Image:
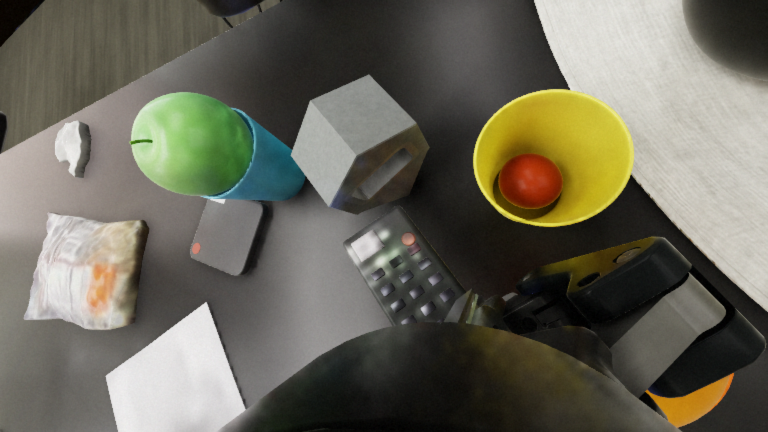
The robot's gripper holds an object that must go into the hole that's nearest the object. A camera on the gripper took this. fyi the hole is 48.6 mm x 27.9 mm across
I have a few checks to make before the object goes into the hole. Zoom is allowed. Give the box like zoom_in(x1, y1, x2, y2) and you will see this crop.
zoom_in(190, 60, 460, 330)
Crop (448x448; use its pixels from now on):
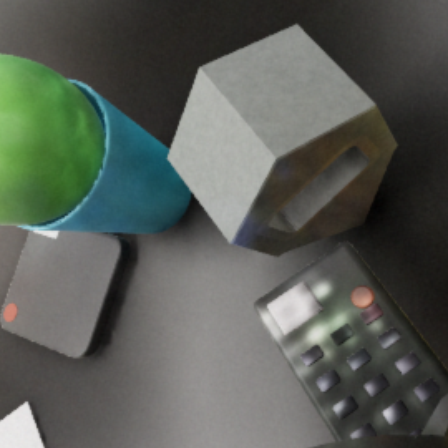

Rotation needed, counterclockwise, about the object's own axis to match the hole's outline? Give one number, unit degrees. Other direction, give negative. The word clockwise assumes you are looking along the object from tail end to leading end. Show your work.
Across its leading end, its midline runs from x=259, y=309 to x=350, y=246
Matched to the hole, that would run from x=265, y=311 to x=347, y=241
So it's rolled about 14° clockwise
So: 14

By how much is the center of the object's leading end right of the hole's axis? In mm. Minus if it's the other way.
-27.0

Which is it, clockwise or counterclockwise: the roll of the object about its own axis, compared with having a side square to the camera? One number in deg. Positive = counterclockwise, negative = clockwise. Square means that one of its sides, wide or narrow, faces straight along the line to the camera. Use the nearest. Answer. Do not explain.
1

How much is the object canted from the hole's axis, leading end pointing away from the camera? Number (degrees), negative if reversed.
6

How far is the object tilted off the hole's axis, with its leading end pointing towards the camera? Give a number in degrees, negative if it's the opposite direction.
-6

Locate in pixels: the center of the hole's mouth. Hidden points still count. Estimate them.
x=320, y=192

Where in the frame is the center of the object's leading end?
x=305, y=277

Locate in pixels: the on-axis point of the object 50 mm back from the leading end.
x=378, y=383

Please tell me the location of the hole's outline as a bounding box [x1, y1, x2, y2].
[268, 146, 369, 232]

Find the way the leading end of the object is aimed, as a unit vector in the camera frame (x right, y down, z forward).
[-0.54, -0.74, 0.40]

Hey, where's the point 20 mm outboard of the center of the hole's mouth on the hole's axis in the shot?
x=350, y=226

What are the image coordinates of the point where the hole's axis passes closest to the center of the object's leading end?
x=358, y=236

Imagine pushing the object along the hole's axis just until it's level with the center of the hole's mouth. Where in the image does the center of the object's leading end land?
x=269, y=231

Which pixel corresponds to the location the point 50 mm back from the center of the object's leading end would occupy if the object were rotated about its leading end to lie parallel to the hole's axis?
x=385, y=379
